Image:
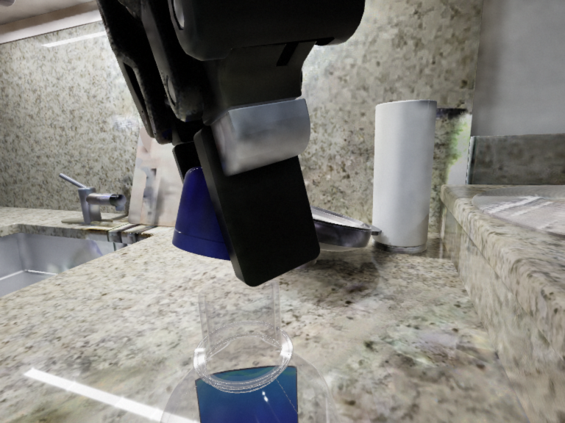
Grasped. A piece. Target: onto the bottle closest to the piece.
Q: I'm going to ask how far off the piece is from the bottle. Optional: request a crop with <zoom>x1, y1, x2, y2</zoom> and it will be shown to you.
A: <zoom>130, 200, 310, 380</zoom>
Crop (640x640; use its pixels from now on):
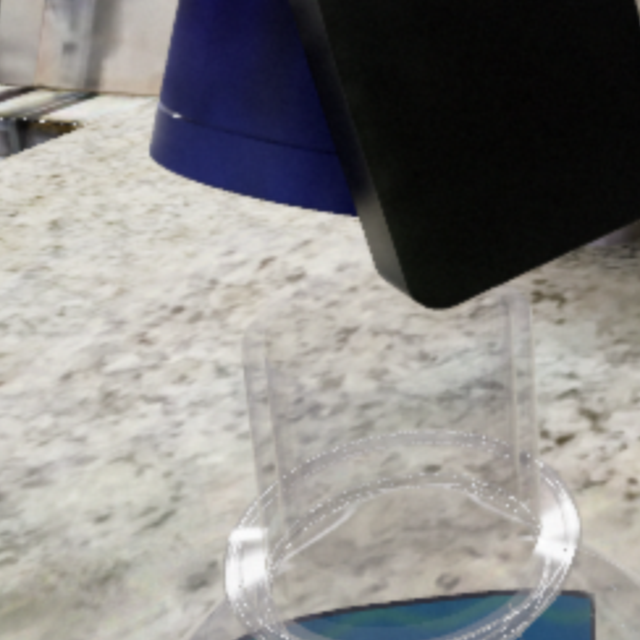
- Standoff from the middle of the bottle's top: 14.7 mm
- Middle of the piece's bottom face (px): (348, 180)

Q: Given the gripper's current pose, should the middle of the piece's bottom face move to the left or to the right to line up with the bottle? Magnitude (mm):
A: Right, 2.5 mm

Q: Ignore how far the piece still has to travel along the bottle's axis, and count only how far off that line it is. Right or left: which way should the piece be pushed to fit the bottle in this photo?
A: It should be pushed to the right.
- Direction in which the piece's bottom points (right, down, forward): [-0.18, 0.98, 0.00]
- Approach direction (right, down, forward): [0.04, 0.97, 0.22]

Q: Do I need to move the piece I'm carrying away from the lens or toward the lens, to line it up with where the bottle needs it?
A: I need to move it away from the lens.
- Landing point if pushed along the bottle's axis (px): (361, 344)
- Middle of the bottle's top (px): (389, 325)

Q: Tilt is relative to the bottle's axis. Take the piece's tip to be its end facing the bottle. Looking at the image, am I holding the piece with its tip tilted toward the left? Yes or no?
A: Yes

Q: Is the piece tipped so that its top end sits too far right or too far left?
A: right

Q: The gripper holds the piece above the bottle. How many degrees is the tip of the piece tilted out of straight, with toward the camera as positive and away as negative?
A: +10°

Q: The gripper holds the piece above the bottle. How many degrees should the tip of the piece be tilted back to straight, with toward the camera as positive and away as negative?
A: -10°
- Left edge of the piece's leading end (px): (150, 150)
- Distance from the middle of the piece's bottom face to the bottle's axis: 3.8 mm
